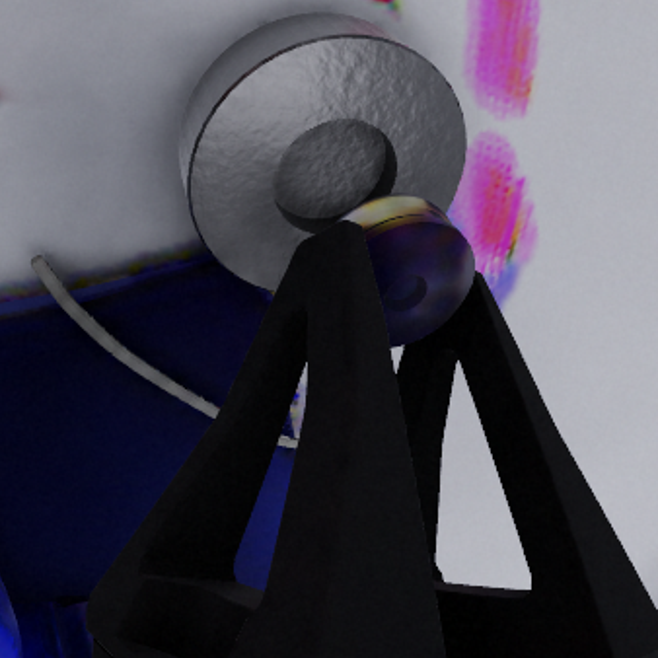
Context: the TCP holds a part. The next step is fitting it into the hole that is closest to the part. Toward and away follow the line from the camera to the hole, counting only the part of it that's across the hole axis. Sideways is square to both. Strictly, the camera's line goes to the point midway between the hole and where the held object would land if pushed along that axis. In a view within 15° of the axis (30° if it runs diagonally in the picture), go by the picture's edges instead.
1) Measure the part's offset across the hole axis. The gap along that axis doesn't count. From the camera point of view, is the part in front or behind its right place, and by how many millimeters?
Behind, 2.5 mm
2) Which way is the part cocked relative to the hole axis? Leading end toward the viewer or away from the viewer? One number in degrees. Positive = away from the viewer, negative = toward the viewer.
1
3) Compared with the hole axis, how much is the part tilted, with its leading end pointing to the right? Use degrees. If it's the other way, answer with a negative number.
1
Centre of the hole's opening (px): (336, 179)
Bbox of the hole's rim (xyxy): [273, 119, 396, 234]
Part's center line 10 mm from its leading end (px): (403, 288)
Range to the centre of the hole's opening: 13.4 cm
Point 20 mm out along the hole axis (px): (370, 229)
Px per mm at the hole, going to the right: 4.6
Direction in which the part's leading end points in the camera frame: [-0.26, -0.47, 0.84]
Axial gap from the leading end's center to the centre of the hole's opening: 25.5 mm
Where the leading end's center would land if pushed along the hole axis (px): (338, 189)
